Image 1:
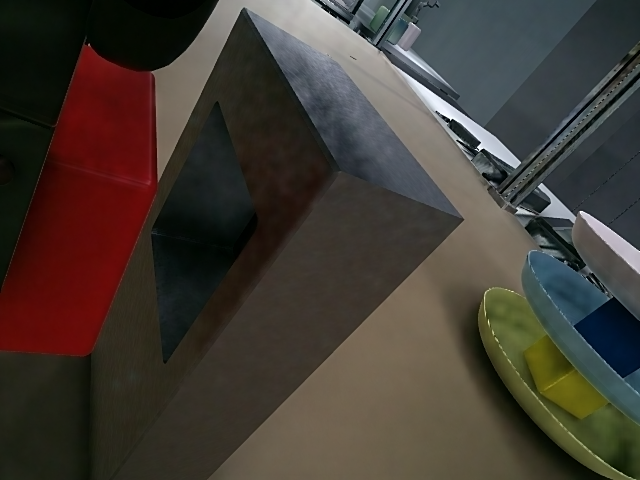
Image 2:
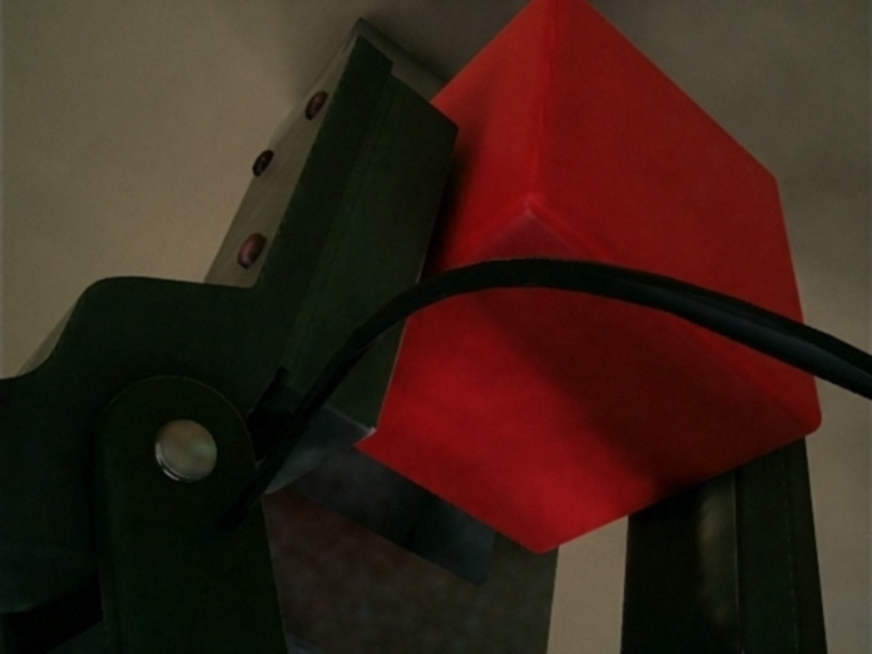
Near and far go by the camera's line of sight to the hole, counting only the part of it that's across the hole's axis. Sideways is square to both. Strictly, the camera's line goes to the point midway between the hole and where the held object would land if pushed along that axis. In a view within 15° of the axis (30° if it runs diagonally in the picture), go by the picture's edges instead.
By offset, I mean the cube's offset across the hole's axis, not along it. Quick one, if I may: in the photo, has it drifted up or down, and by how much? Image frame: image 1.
Up, 1 mm
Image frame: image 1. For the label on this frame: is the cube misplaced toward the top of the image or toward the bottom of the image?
Top
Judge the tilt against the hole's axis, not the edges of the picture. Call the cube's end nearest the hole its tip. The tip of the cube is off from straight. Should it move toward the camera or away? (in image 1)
away
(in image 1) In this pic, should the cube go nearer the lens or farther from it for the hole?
Farther
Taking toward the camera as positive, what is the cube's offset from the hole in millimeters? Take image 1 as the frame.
3 mm
